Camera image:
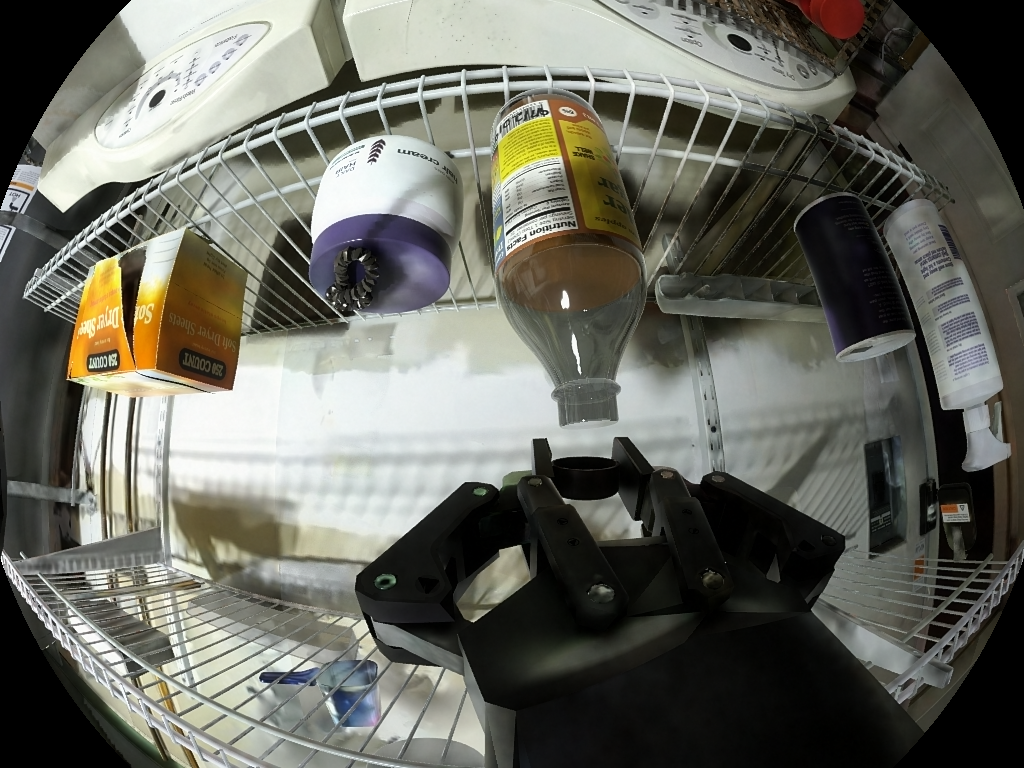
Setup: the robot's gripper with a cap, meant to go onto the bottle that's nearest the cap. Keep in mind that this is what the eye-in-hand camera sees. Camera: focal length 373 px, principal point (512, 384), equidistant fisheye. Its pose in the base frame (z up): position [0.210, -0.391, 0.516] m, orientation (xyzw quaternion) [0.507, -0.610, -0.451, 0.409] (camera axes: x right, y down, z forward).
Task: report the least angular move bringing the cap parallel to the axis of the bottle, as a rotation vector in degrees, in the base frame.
[4, 14, 0]
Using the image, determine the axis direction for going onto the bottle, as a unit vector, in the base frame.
[0.00, 0.00, -1.00]
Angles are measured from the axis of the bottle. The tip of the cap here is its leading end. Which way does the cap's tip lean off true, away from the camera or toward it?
Toward
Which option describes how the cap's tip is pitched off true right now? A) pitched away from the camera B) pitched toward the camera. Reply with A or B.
B
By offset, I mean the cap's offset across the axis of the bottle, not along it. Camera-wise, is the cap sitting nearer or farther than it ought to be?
farther
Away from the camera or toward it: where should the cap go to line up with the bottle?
Toward it
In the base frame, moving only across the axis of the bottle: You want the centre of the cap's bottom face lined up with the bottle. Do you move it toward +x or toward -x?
+x
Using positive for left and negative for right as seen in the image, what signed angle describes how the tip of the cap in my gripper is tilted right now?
-5.0°
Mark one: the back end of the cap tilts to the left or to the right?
left
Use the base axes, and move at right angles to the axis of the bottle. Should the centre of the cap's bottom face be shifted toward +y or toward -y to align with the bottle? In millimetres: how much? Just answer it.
2 mm -y
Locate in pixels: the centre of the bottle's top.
(588, 425)
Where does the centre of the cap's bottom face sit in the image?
(585, 462)
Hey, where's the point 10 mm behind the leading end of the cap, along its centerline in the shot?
(584, 485)
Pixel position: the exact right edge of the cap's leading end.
(620, 462)
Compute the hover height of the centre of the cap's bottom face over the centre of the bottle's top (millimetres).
14
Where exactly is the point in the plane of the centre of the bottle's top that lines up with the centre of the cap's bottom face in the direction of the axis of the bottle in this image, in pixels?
(582, 429)
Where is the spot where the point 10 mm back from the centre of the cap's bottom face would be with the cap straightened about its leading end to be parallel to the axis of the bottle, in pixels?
(586, 485)
